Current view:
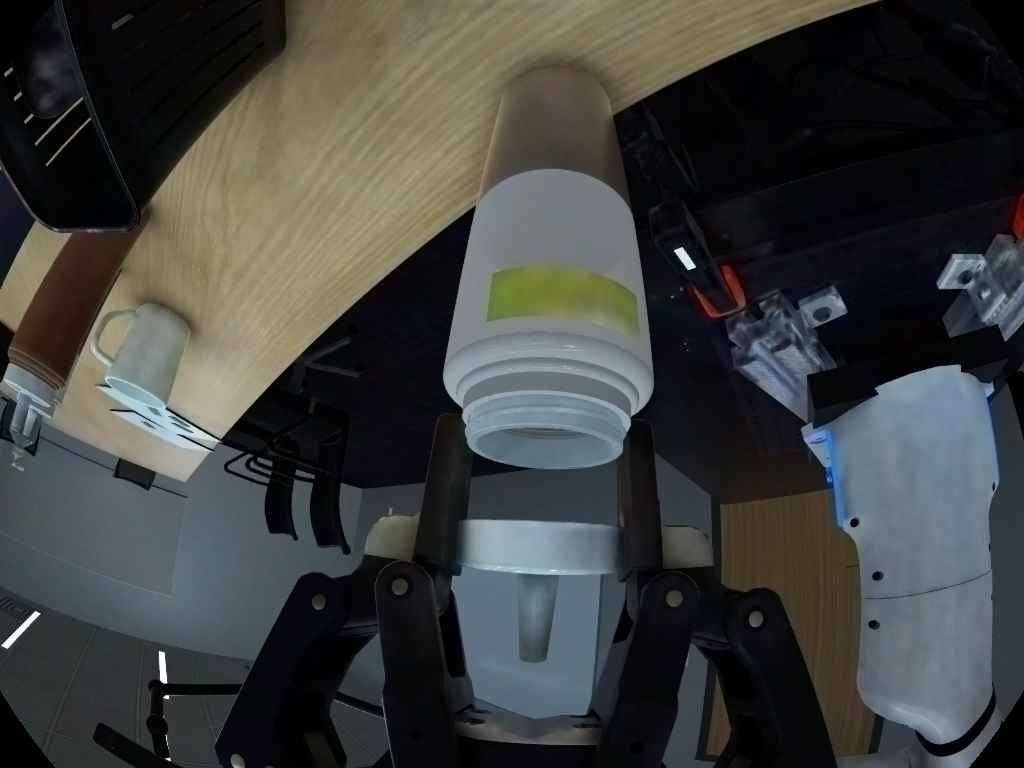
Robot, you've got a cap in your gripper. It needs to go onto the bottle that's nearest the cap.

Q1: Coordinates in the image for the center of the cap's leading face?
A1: [540, 526]

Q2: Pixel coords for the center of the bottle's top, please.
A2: [544, 451]

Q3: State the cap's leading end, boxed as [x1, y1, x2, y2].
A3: [458, 518, 623, 531]

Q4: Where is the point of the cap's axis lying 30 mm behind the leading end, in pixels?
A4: [533, 646]

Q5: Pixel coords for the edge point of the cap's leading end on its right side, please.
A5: [622, 528]

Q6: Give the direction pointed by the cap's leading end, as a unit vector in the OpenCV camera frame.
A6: [0.06, -0.92, 0.40]

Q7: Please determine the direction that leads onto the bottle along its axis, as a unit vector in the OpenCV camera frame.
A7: [0.08, -0.90, 0.43]

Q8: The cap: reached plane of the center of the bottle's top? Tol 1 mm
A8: no

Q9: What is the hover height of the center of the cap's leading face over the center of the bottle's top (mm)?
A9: 15.0 mm

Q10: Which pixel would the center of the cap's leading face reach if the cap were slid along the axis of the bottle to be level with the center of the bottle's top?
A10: [544, 467]

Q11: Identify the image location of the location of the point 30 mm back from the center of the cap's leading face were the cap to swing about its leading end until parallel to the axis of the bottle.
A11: [531, 647]

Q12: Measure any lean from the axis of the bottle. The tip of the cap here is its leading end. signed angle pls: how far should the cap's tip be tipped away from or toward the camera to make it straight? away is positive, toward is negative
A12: +2°

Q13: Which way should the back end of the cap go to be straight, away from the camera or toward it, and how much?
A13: Toward the camera, 2 degrees.

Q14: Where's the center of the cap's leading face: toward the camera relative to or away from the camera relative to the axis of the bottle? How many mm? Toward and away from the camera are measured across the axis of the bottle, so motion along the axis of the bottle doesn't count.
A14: away, 15.0 mm

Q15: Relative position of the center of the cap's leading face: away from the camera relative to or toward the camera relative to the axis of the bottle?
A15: away

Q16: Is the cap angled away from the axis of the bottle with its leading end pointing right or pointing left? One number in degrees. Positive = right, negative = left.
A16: -1

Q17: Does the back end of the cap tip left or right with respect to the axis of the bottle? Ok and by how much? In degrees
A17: right, 1°
